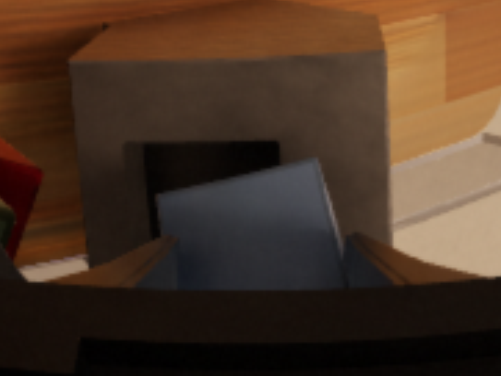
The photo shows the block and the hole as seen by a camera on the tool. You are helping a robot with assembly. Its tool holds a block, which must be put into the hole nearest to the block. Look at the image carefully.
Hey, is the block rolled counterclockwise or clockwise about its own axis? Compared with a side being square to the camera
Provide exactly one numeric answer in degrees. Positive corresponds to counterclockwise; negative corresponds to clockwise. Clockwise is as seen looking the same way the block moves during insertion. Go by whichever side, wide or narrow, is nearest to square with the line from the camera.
+19
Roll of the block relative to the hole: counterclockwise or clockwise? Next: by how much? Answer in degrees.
counterclockwise, 12 degrees
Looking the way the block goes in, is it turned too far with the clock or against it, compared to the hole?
Against it
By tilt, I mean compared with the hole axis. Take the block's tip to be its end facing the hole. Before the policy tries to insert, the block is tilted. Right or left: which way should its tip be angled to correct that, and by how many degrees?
Right, 3 degrees
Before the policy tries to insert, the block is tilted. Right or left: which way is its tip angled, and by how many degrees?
Left, 3 degrees
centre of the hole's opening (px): [204, 210]
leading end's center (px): [257, 242]
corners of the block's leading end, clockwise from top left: [155, 193], [316, 154], [355, 285], [200, 320]
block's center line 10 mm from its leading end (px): [255, 266]
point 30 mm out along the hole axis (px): [179, 278]
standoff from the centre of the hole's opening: 13.2 mm
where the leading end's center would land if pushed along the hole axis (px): [262, 214]
